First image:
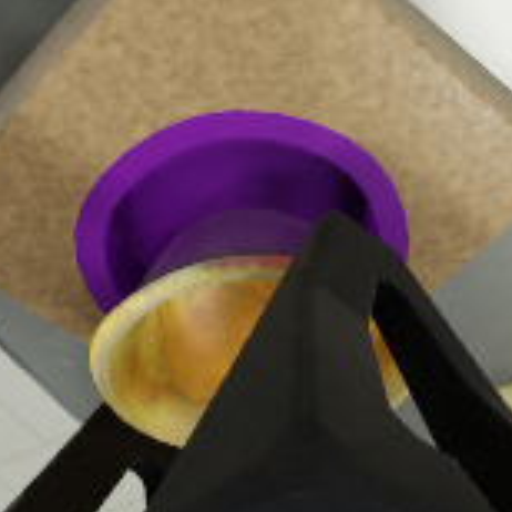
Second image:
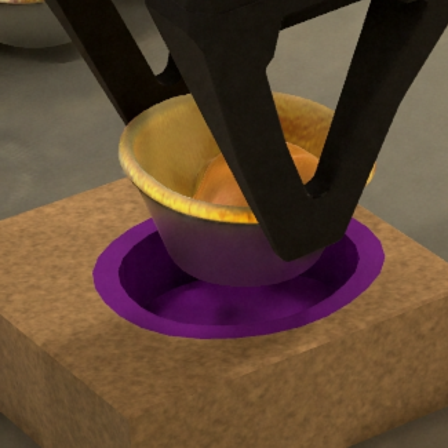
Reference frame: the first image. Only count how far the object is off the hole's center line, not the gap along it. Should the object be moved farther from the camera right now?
No

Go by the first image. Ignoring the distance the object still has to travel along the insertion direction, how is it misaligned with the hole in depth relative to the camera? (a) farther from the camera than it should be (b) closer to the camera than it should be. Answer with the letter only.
a

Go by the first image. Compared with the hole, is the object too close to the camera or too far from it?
Too far

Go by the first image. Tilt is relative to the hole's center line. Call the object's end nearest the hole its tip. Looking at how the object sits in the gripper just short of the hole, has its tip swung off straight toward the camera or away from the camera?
Its tip has swung 5° toward the camera.

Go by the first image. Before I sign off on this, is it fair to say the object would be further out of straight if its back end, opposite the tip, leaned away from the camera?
Yes

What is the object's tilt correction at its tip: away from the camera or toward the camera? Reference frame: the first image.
The tip needs 5° away from the camera.
